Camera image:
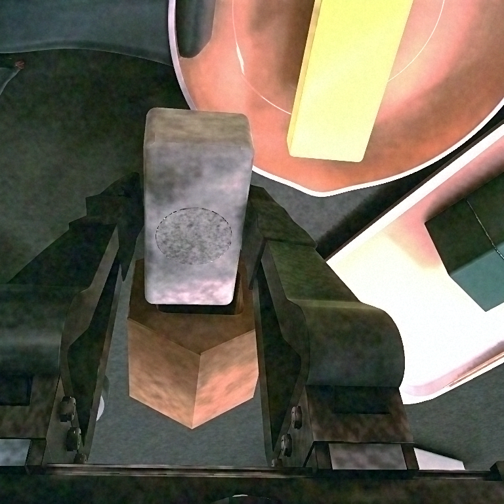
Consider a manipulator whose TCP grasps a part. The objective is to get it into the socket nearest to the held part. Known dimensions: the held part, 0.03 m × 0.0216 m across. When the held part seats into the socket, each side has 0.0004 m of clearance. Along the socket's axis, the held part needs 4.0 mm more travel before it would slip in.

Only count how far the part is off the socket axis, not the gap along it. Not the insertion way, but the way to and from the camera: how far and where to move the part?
2 mm farther from the camera

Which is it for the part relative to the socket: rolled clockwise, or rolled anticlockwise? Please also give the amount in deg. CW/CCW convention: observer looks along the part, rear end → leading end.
1° anticlockwise

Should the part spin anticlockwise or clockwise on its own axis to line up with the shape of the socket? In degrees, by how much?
1° clockwise

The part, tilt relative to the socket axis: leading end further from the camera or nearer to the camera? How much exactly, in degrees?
0°
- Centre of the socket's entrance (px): (200, 290)
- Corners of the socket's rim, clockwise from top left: (159, 267), (240, 270), (244, 315), (155, 312)
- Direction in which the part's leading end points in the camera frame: [-0.12, 0.73, 0.67]
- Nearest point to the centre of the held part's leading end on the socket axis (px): (201, 282)
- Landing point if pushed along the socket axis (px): (188, 293)
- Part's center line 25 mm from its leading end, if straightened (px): (193, 232)
